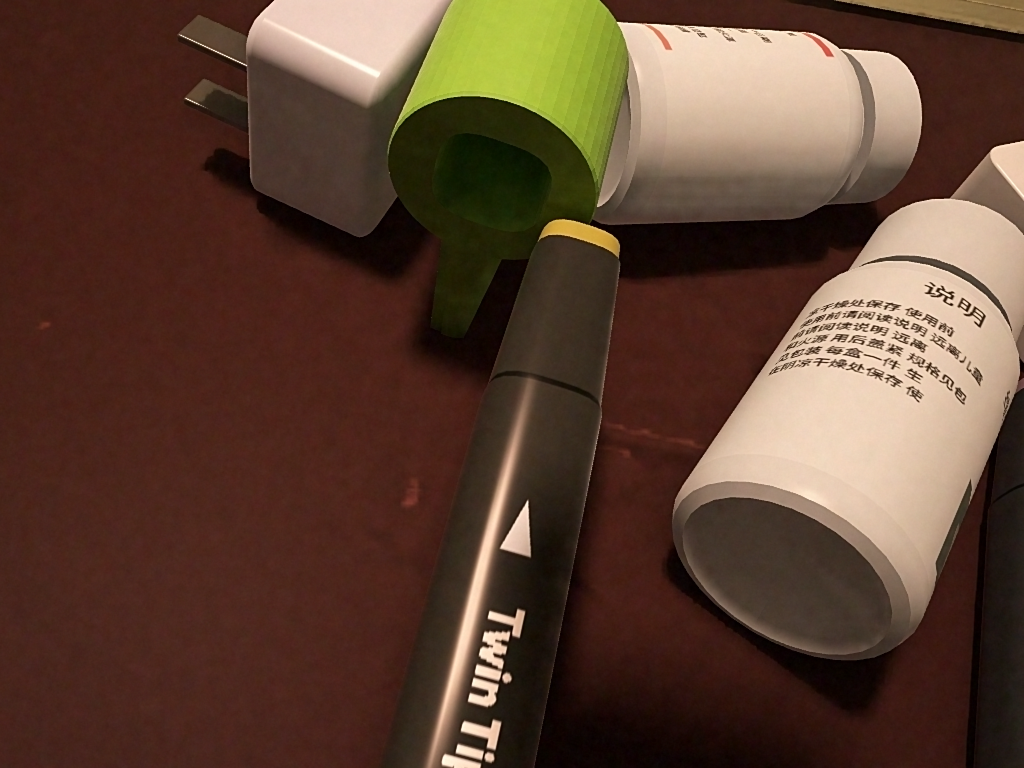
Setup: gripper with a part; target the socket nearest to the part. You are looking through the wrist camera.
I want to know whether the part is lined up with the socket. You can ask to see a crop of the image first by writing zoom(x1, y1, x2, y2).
zoom(320, 60, 900, 640)
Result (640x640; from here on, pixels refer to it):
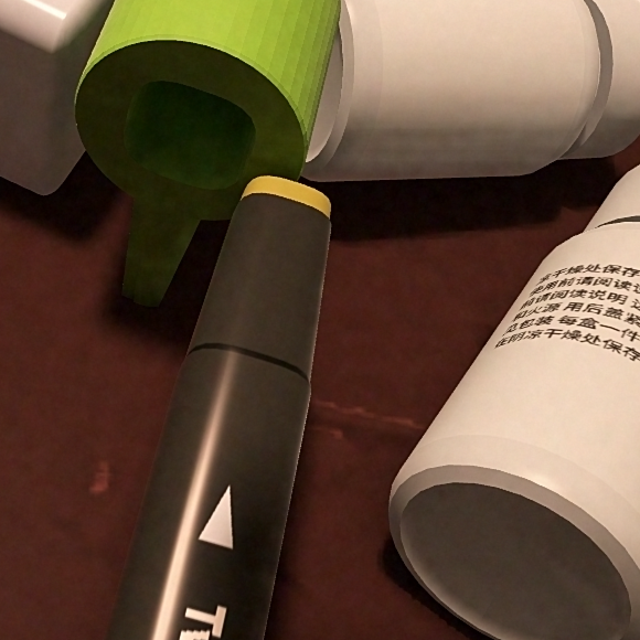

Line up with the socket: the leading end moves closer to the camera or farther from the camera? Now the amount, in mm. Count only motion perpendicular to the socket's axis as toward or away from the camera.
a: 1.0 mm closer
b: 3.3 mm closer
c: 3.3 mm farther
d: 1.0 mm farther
b

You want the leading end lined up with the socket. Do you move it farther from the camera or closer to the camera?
closer

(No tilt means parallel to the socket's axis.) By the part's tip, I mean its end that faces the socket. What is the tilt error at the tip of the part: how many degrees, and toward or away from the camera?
6° toward the camera

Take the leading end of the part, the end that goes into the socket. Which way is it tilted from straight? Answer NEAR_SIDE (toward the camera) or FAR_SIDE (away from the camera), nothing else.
NEAR_SIDE

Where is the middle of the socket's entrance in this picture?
x=188, y=137

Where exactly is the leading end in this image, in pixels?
x=285, y=204

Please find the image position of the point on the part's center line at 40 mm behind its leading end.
x=214, y=503

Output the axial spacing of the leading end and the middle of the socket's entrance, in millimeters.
2.9 mm

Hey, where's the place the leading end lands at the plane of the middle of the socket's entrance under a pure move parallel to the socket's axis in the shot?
x=289, y=187

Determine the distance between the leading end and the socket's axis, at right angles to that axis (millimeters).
14.1 mm
